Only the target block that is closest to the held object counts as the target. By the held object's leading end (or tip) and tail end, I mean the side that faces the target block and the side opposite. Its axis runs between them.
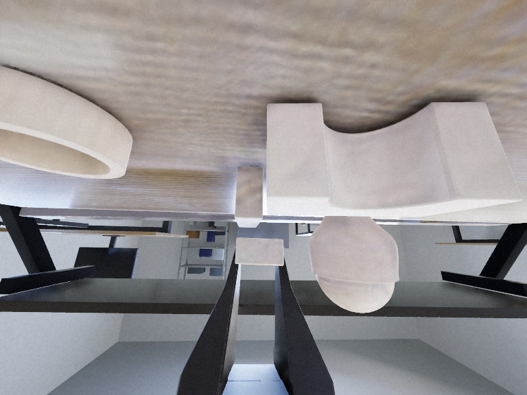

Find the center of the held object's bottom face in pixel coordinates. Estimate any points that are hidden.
(258, 241)

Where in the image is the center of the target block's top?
(247, 224)

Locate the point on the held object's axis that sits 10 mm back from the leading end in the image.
(258, 255)

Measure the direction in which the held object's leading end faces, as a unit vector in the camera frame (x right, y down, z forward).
[0.04, -0.95, 0.31]

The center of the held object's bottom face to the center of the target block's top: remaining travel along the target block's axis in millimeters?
11.4 mm

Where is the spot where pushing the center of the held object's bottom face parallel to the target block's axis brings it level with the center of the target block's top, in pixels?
(259, 226)

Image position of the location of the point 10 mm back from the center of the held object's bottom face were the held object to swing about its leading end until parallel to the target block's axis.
(258, 255)

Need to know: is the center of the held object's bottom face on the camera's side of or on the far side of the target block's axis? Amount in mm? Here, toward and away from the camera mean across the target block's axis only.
Unclear from this view: probably between 10.0 mm to the far side and 38.0 mm to the far side. A closer look or another angle would help.

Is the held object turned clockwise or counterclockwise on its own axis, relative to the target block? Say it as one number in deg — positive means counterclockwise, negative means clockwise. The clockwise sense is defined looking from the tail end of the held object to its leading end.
4

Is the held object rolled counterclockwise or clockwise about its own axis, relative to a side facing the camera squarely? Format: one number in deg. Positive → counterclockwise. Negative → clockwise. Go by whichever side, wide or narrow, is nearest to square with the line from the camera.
-1

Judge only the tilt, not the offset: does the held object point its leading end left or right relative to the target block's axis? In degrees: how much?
1° right

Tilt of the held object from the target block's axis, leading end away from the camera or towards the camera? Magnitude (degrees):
4° away

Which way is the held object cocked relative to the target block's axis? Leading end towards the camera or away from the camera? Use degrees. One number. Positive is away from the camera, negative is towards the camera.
4
